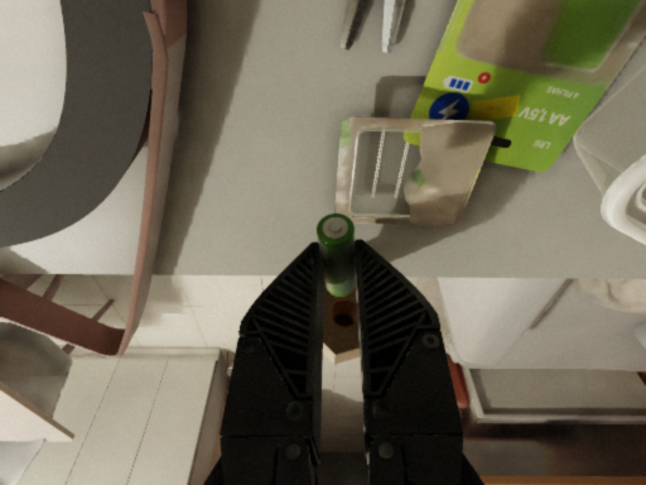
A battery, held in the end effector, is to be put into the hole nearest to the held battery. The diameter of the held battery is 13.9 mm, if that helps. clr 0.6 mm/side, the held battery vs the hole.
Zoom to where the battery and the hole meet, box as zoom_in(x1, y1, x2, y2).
zoom_in(250, 200, 410, 360)
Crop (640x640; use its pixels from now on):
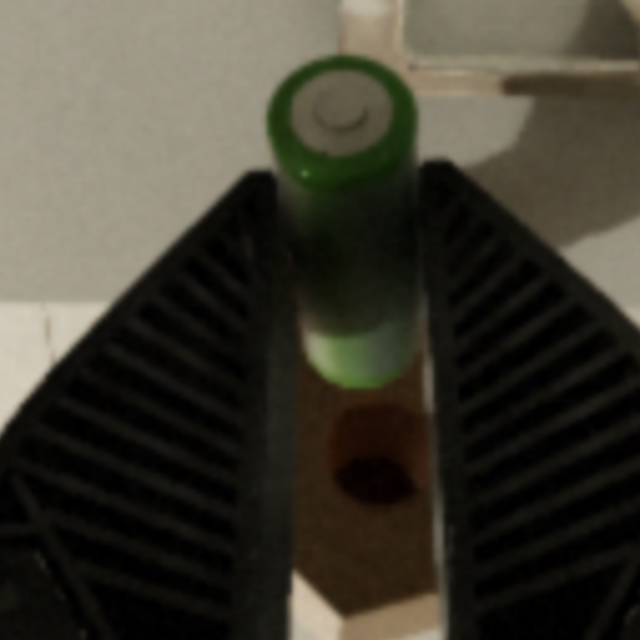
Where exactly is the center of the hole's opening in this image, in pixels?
(380, 452)
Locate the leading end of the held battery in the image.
(362, 337)
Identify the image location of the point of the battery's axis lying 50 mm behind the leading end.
(340, 106)
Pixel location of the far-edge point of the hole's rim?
(385, 400)
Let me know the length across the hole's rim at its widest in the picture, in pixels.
109 px
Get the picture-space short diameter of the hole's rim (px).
105 px
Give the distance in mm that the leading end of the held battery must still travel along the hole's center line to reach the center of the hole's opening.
Unclear at this size: about 20 to 41 mm. A closer look would help.
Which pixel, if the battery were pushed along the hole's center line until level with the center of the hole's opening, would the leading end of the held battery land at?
(355, 418)
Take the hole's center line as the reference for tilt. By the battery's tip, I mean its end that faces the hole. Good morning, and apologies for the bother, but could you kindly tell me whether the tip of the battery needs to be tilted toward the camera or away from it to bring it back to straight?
Away
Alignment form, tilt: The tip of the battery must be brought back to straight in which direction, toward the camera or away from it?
The tip must be brought back 5° away from the camera.
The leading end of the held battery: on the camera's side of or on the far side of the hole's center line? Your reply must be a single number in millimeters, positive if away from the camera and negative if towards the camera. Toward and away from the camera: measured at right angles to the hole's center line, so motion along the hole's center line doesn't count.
4.4
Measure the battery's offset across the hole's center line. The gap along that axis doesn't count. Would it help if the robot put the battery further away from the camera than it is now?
No
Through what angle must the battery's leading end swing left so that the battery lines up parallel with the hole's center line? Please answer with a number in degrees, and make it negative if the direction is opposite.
4
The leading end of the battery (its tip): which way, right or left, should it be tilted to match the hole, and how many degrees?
Left, 4°
